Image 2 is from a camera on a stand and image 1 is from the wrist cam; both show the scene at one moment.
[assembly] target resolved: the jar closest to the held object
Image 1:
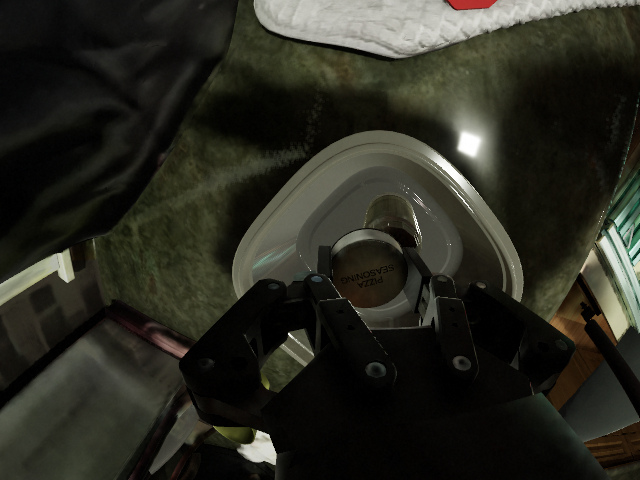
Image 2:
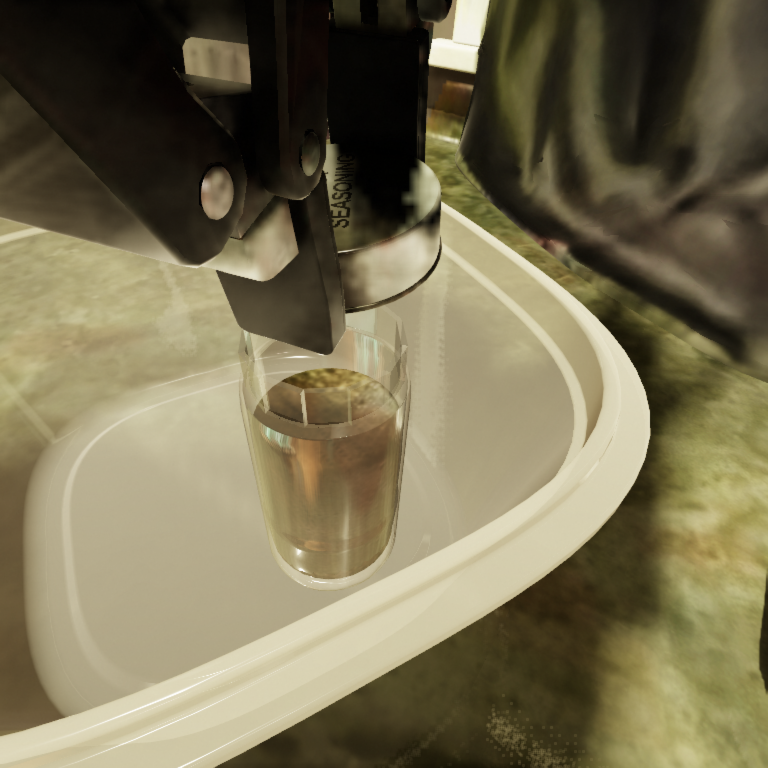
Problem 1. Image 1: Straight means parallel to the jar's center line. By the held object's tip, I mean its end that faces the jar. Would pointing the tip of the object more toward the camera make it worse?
Yes
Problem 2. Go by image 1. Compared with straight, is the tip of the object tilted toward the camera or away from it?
The tip is tilted 3° toward the camera.
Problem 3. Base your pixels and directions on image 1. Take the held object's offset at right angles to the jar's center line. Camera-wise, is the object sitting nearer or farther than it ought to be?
farther
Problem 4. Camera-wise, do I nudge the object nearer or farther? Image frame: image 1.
nearer
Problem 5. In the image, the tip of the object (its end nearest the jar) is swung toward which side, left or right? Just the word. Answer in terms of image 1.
left
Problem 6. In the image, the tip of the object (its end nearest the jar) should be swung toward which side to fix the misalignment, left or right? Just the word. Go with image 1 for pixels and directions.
right
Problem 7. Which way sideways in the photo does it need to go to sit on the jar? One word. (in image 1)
right
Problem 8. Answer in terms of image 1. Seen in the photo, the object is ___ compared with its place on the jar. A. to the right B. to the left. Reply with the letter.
B
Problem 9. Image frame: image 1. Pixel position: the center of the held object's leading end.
[366, 263]
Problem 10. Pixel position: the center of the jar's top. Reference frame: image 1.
[390, 253]
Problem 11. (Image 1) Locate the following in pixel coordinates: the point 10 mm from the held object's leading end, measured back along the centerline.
[367, 272]
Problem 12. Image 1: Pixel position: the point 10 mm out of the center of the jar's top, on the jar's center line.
[391, 260]
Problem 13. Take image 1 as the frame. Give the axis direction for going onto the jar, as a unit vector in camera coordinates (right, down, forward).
[0.21, -0.36, 0.91]
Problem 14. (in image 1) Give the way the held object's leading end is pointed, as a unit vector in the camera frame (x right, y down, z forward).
[0.06, -0.42, 0.91]
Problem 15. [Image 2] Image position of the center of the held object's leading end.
[342, 249]
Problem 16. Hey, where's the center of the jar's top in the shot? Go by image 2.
[324, 334]
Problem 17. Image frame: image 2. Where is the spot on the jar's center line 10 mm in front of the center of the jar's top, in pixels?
[322, 296]
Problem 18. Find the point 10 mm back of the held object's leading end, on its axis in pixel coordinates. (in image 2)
[336, 209]
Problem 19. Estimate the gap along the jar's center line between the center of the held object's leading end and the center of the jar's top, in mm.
13.5
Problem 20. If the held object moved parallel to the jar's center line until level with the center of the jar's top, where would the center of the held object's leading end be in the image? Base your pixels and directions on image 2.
[343, 300]
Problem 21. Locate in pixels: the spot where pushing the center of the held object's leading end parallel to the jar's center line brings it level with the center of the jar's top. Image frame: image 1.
[367, 253]
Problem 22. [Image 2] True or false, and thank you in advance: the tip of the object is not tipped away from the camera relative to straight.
False
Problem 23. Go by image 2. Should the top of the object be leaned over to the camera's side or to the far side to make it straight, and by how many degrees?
To the far side, 7 degrees.
